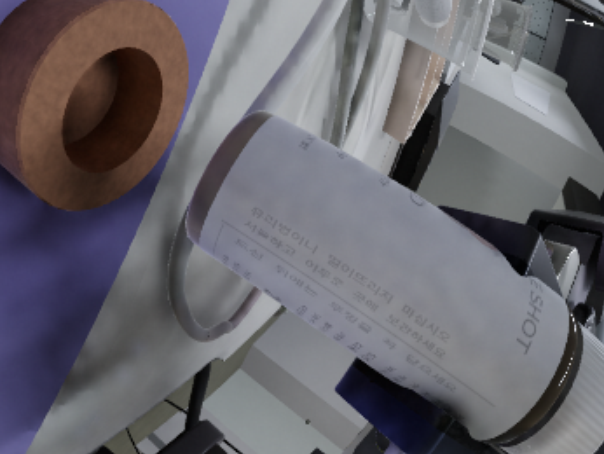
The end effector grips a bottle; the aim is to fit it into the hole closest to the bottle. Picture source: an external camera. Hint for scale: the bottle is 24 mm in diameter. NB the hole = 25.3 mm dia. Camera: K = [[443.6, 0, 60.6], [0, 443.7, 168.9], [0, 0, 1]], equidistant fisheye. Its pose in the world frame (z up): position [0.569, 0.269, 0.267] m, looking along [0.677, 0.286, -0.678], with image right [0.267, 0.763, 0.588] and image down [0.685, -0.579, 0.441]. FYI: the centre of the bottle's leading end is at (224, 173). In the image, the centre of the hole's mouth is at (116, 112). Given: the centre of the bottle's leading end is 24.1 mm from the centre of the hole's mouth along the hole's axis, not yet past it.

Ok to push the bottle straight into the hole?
Not yet. Tilt the bottle's back end 9.0° toward the camera, pivoting on its leading end. Shift the bottle 2.0 mm toward the camera. Then push it straight in.
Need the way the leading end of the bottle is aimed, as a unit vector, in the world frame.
[-0.13, -0.08, -0.99]
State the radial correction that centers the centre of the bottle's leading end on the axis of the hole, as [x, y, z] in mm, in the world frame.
[-1.7, -1.0, 0.0]
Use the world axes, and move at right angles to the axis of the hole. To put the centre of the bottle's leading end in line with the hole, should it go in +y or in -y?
-y
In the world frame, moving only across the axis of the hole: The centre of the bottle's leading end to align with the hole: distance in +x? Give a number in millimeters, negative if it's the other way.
-1.7
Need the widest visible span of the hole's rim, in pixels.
134 px
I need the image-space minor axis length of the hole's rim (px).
88 px
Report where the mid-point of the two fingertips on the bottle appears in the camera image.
(433, 316)
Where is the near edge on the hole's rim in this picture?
(72, 89)
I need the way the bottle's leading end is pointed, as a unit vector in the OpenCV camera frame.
[-0.68, -0.48, 0.56]
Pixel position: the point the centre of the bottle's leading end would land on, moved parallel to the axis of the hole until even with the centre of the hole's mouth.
(122, 116)
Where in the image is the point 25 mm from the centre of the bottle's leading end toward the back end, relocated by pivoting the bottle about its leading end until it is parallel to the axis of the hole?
(359, 255)
